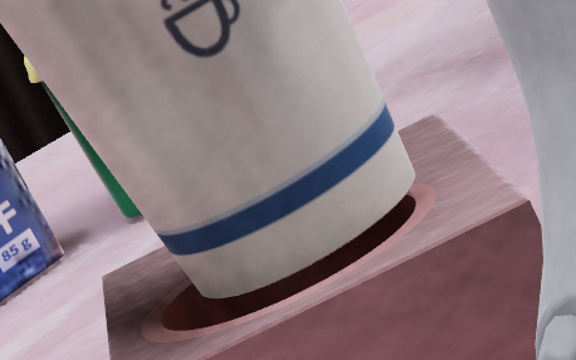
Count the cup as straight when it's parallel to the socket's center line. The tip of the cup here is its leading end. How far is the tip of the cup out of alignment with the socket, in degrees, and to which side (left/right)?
4 degrees, right
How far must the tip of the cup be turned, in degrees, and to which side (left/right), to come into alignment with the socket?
4 degrees, left
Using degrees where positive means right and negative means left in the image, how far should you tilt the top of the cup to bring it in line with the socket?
4°
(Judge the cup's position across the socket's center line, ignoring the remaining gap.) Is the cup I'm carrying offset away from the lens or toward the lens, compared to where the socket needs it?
It's offset away from the lens.
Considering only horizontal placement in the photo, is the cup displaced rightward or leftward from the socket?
It's displaced rightward.
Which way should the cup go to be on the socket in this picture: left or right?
left
